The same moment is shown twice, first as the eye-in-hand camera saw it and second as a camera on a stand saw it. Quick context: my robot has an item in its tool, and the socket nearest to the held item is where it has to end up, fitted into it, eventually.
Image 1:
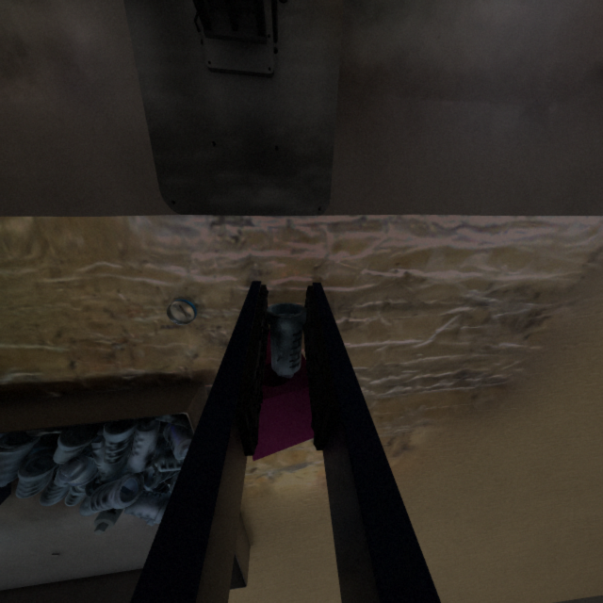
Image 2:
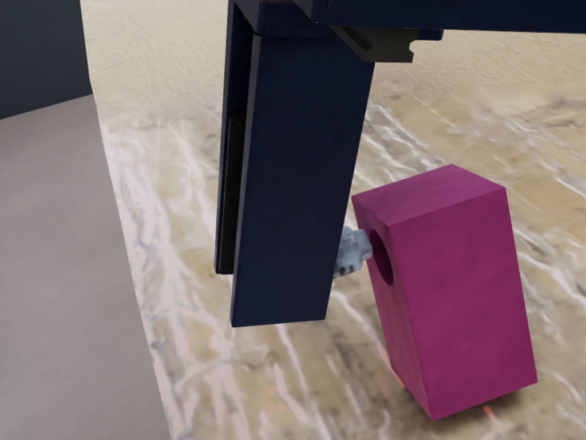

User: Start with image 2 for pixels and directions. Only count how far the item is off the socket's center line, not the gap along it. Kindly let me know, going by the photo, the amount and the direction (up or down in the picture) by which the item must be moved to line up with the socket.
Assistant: Down, 5.2 mm
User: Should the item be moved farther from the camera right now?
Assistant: No
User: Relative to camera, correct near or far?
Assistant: Near
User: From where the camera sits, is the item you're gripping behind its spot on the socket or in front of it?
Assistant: Behind
